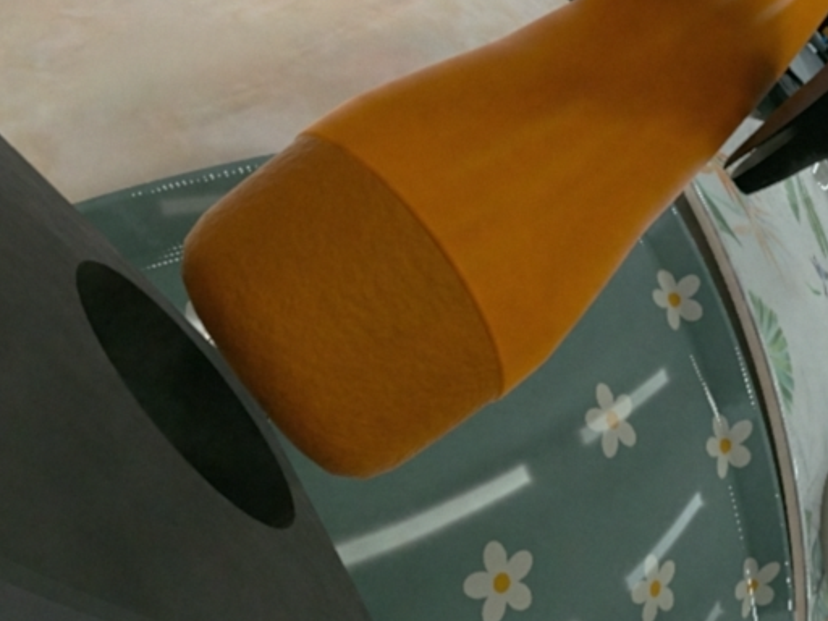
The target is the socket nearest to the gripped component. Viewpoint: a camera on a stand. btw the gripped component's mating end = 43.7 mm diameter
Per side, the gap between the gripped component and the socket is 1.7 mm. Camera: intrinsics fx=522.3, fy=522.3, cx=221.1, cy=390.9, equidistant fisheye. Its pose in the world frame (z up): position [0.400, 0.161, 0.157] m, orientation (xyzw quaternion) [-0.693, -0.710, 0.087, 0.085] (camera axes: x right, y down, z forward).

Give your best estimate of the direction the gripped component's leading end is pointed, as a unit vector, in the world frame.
[0.55, -0.77, -0.30]
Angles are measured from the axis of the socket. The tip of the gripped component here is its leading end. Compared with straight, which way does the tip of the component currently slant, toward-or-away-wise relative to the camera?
Toward the camera
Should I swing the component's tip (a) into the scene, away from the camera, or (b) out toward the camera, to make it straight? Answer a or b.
a
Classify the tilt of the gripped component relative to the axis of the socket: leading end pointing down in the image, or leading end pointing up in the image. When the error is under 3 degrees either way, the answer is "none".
none
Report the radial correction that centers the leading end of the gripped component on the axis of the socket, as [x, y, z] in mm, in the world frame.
[-2.7, -2.4, 1.1]
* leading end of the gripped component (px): [244, 382]
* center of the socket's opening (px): [194, 387]
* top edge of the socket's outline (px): [96, 261]
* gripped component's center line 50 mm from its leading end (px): [509, 182]
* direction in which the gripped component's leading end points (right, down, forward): [-0.79, 0.59, 0.17]
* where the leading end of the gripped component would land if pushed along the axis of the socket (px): [211, 408]
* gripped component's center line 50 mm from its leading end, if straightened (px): [509, 175]
